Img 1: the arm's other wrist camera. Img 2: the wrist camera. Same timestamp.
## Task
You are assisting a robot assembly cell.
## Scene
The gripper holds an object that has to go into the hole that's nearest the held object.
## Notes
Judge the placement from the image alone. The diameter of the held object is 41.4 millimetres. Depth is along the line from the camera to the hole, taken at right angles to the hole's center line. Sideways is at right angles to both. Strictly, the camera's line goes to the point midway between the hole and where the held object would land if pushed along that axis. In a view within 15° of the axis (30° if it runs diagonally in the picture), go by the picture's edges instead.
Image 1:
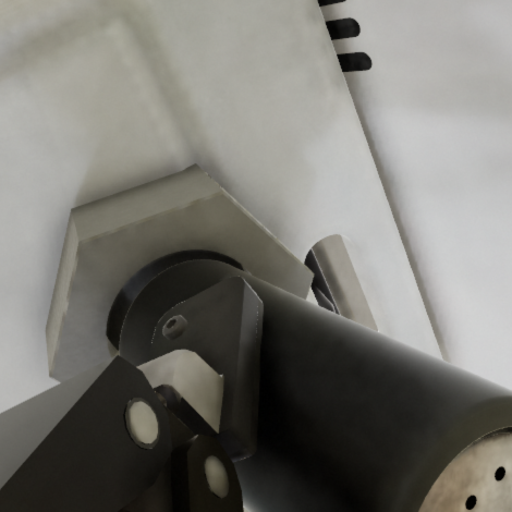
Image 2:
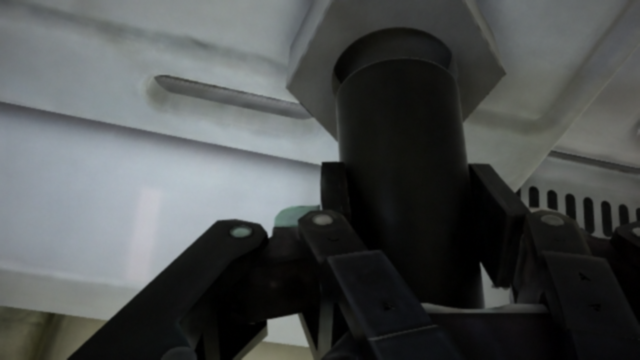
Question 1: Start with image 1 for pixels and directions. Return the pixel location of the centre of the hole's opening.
(187, 324)

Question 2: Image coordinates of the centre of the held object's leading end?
(193, 335)

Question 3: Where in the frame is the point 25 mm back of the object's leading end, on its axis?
(238, 369)

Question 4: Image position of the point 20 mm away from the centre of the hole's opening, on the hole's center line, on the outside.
(207, 365)

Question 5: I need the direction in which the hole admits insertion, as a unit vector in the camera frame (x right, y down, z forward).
[-0.28, -0.31, 0.91]

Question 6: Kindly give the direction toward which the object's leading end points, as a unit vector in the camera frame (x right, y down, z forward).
[-0.43, -0.11, 0.89]

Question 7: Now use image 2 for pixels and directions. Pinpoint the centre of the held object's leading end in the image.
(396, 94)

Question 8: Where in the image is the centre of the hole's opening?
(393, 82)

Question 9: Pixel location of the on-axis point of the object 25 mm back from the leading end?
(401, 158)

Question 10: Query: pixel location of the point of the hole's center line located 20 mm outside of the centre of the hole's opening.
(397, 121)

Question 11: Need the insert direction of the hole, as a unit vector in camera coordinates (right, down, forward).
[0.03, -0.75, 0.66]

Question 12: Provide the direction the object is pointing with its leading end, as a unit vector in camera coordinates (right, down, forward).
[-0.01, -0.89, 0.46]

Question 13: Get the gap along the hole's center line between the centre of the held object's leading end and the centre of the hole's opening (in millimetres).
6.5

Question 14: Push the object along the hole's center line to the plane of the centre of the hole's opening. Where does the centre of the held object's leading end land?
(394, 82)

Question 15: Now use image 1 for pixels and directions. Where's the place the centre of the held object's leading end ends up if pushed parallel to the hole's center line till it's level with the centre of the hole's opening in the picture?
(187, 323)

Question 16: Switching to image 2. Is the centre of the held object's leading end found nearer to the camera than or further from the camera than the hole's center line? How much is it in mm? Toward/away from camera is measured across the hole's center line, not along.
0.2 mm further

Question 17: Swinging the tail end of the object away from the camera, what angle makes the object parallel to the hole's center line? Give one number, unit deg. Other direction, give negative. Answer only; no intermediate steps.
-14

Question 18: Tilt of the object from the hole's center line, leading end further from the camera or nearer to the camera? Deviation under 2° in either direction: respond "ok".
nearer
